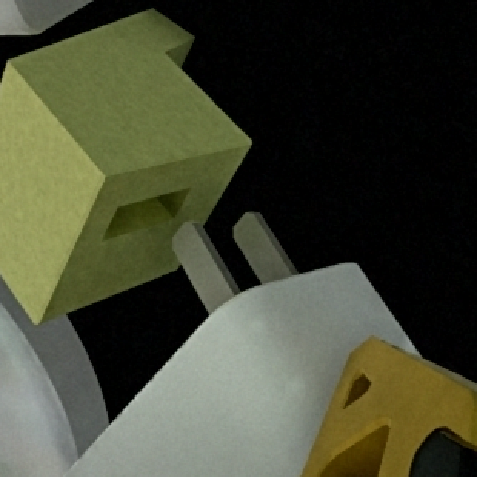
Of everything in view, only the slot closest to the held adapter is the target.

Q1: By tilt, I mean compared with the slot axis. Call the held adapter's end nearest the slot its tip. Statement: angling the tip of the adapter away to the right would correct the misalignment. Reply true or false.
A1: false
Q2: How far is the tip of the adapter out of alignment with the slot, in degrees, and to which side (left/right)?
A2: 10 degrees, right
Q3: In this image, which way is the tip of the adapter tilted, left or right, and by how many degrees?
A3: Right, 10 degrees
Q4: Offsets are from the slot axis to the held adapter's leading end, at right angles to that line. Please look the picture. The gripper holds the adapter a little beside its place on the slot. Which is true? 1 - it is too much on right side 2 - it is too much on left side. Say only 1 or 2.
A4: 1
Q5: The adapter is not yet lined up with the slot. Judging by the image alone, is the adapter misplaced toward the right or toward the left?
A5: Toward the right
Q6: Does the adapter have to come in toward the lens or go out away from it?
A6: in
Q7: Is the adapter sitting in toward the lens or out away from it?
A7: out
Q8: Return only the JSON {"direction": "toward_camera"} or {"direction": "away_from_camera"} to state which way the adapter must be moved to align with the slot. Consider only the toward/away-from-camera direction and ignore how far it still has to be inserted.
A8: {"direction": "toward_camera"}
